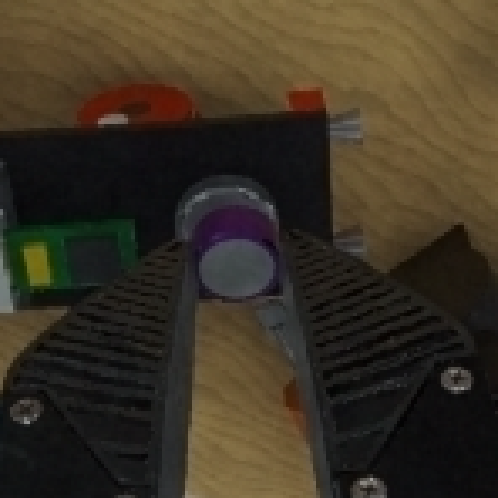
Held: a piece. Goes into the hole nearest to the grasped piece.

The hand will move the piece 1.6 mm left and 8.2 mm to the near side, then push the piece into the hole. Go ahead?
Not yet. That move goes the wrong way. Move the piece 1.6 mm left and 8.2 mm to the far side. Then guide it straight in.
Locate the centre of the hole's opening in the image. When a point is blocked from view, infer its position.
(227, 231)
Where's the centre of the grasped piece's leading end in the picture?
(235, 240)
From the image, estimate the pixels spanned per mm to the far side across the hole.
3.7
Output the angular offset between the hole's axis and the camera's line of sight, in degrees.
33.5
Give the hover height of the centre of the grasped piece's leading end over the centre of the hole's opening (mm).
15.7
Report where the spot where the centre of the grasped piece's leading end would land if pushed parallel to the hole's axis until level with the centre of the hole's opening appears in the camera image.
(233, 200)
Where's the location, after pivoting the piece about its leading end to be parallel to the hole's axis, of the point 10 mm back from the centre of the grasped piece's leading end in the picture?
(236, 268)
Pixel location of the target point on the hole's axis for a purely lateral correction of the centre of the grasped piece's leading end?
(228, 272)
